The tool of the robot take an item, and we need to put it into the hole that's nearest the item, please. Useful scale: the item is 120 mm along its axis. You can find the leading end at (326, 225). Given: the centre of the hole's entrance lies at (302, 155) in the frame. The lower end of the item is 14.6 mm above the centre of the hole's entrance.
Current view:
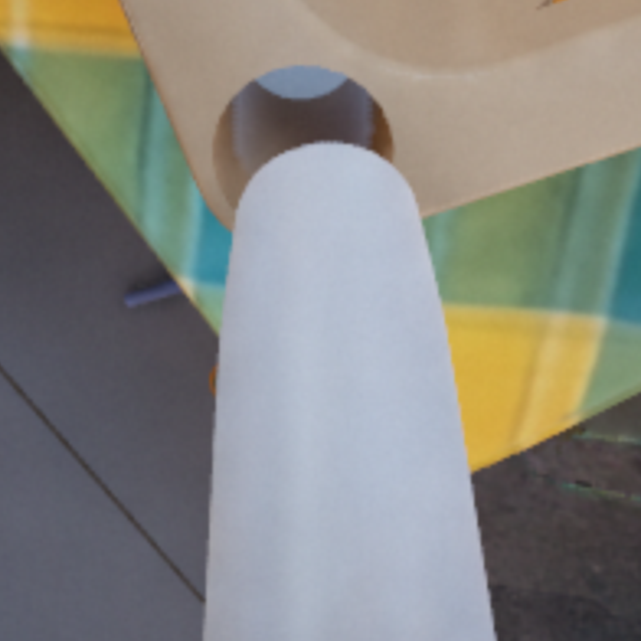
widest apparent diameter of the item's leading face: 185 px
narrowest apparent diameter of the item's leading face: 164 px
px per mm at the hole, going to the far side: 10.7
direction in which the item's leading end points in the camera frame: [-0.02, -0.69, 0.72]
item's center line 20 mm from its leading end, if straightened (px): (331, 348)
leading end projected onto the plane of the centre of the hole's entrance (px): (324, 153)
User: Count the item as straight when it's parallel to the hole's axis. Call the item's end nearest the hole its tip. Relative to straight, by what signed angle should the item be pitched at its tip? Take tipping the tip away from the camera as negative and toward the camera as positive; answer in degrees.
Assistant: -4.2°
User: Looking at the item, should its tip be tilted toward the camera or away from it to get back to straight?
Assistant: away
